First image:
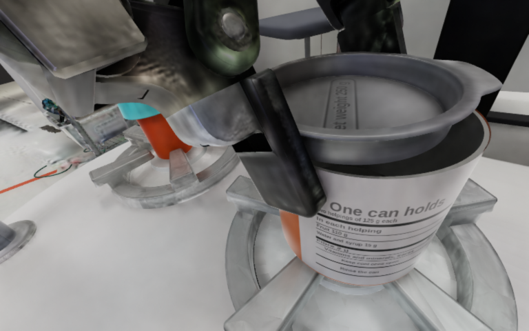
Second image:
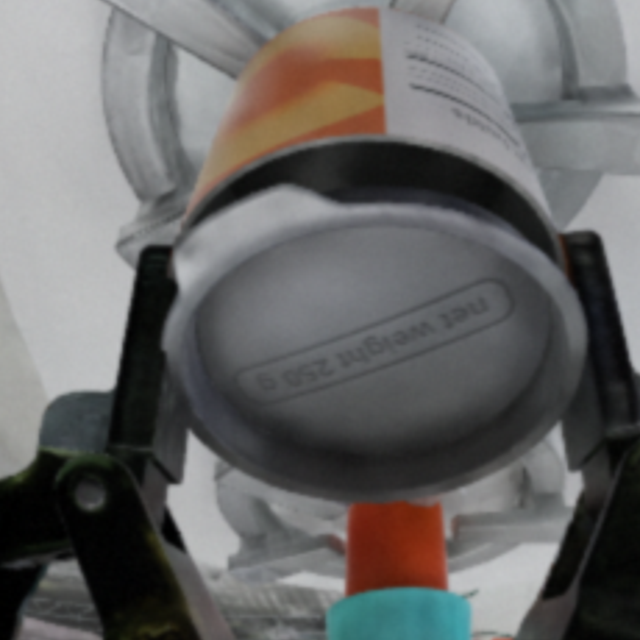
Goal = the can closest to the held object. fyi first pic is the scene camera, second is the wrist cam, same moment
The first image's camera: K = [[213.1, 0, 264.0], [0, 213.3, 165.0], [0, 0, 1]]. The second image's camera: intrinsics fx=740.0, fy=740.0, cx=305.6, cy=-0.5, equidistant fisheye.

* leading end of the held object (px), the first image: (341, 108)
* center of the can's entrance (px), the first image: (360, 115)
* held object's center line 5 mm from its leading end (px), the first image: (343, 94)
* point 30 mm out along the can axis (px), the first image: (375, 5)
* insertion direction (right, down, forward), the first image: [0.15, 0.78, 0.61]
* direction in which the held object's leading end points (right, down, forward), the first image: [0.13, 0.76, 0.64]
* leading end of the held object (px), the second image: (374, 342)
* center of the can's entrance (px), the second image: (367, 307)
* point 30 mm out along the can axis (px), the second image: (365, 456)
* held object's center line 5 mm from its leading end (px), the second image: (374, 363)
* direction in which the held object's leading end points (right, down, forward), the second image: [0.06, -0.27, 0.96]
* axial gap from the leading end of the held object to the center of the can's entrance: 2 mm
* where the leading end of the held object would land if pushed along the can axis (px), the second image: (374, 334)
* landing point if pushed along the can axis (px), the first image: (341, 113)
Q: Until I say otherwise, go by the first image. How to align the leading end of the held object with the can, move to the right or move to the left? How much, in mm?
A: right, 6 mm
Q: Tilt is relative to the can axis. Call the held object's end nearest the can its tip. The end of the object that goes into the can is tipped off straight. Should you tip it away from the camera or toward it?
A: toward
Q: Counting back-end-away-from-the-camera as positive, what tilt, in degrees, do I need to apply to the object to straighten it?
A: 2 degrees
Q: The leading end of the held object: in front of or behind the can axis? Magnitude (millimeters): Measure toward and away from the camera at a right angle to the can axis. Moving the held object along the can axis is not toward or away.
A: behind, 1 mm
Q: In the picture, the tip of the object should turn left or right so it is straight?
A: right
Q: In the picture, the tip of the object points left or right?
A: left
